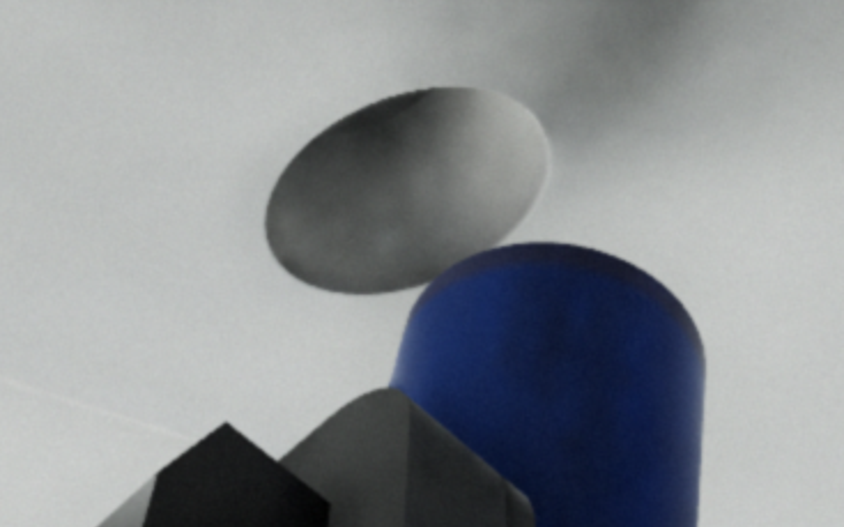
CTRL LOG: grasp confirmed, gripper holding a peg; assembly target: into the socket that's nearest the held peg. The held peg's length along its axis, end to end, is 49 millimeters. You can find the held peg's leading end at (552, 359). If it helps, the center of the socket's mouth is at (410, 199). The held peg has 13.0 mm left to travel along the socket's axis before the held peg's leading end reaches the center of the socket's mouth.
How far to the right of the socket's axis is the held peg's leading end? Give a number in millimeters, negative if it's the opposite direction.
4

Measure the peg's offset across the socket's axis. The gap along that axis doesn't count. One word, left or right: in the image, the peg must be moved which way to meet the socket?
left

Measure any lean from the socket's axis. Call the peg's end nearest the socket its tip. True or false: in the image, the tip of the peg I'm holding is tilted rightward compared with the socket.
True

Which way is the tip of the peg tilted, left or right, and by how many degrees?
Right, 21 degrees

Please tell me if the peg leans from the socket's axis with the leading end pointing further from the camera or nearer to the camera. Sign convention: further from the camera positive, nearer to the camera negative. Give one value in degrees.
22

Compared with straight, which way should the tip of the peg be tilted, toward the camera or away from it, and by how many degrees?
Toward the camera, 22°
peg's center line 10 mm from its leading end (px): (531, 492)
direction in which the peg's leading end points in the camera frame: [0.17, -0.69, 0.71]
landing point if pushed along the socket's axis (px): (477, 182)
